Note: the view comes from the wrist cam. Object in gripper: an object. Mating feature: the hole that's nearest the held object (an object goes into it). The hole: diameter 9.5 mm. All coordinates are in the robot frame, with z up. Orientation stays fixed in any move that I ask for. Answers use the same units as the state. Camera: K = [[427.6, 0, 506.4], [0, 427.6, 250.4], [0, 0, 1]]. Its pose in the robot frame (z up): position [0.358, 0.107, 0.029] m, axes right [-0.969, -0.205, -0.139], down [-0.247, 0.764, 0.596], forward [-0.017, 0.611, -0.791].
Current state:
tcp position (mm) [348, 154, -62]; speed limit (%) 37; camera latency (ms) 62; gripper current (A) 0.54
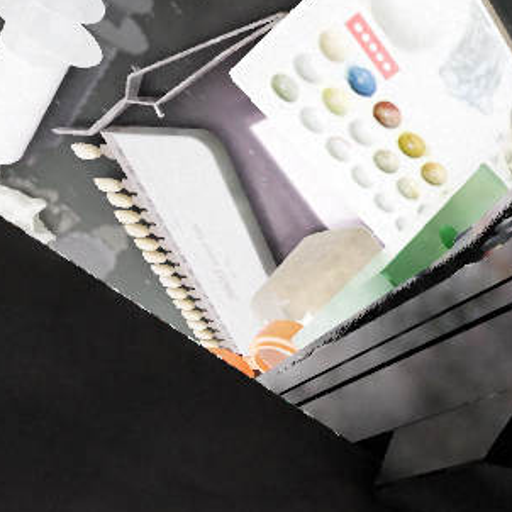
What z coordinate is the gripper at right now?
-62
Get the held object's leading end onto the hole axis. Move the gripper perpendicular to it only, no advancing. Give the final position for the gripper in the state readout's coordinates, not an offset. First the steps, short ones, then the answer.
Now at [348, 154, -62]
Move by [0, 0, -5]
x: 348 + 0 = 348
y: 154 + 0 = 154
z: -62 - 5 = -67
=> [348, 154, -67]
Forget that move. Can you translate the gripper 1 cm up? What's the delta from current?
[0, 0, 10]
